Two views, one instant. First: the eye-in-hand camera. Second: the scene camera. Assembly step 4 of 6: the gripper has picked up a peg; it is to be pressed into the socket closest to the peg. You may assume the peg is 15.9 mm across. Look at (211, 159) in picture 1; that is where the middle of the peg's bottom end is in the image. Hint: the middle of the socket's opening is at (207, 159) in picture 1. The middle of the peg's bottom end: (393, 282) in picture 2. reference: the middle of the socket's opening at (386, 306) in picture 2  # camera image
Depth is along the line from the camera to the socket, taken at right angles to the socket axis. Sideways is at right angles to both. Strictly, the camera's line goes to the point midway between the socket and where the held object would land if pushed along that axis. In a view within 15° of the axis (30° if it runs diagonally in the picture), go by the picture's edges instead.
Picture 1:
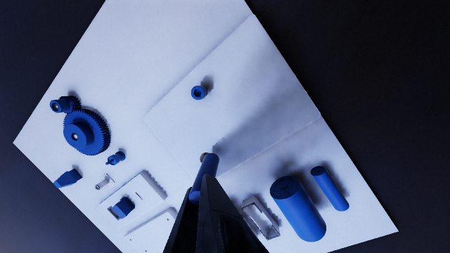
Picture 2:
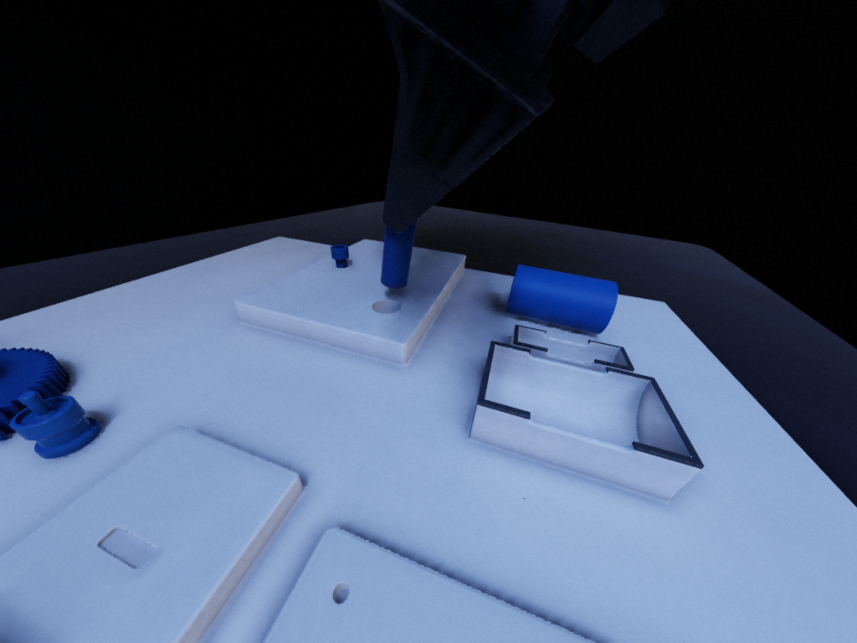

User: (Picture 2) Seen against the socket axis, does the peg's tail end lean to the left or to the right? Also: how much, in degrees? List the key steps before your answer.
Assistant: Leading end at (393, 282)
20 mm back along its center line: (397, 250)
If it were straight, that would be at (393, 249)
The difference has a component of 4.1 px to the right
At about 1.8 px/mm, that's 4.1 / 1.8 = 2.3 mm
Its tail end leans asin(2.3 / 20) = 7° that way, so its leading end points to the left
Final answer: right, 7°
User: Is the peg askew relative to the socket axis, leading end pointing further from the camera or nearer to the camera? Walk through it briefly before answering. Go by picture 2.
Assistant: Leading end at (393, 282)
20 mm back along its center line: (397, 250)
If it were straight, that would be at (393, 249)
The difference has a component of 0.8 px nearer to the camera
At about 0.56 px/mm, that's 0.8 / 0.56 = 1.4 mm
Its tail end leans asin(1.4 / 20) = 4° that way, so its leading end points further from the camera
Final answer: further
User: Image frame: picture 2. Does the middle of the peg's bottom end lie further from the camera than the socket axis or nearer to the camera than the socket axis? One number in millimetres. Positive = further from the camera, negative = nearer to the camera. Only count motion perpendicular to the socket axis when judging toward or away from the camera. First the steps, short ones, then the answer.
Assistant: Picture 2: leading end at (393, 282), socket at (386, 306)
Picture 1: leading end at (211, 159), socket at (207, 159)
Let g be the gap along the axis, d the offset away from picture 2's camera, and s the offset to the right in picture 2
s ≈ 4.5 mm
In picture 2 it looks 14.1 mm out along the axis: 0.88 g + 0.48 d - 0.01 s = 14.1
In picture 1 it looks -2.6 mm out along the axis: 0.55 g - 0.84 d - 0.04 s = -2.6
Solving: g = 10.7 mm, d = 9.9 mm
Final answer: 9.9
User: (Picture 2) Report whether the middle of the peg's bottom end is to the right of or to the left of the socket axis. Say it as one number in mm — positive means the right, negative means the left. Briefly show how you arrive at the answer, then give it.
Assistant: Leading end at (393, 282), socket at (386, 306)
Gap along the axis ≈ 10.7 mm
Pushed straight in, it lands at (394, 298)
Its miss has a component of 7.5 px to the right
Scale that way ≈ 1.67 px/mm
Offset = 7.5 / 1.67 = 4.5 mm
Final answer: 4.5
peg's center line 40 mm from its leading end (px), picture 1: (202, 189)
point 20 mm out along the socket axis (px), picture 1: (201, 169)
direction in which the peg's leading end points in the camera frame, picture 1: [0.11, -0.39, 0.92]
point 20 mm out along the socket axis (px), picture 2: (385, 274)
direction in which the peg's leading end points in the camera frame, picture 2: [-0.18, 0.80, 0.57]
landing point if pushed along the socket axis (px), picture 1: (214, 154)
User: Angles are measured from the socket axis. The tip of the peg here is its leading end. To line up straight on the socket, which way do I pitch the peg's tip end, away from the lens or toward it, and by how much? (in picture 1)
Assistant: Away from the lens, 4°
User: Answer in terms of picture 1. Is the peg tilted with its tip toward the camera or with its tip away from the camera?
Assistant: It's tilted 4° with its tip toward the camera.
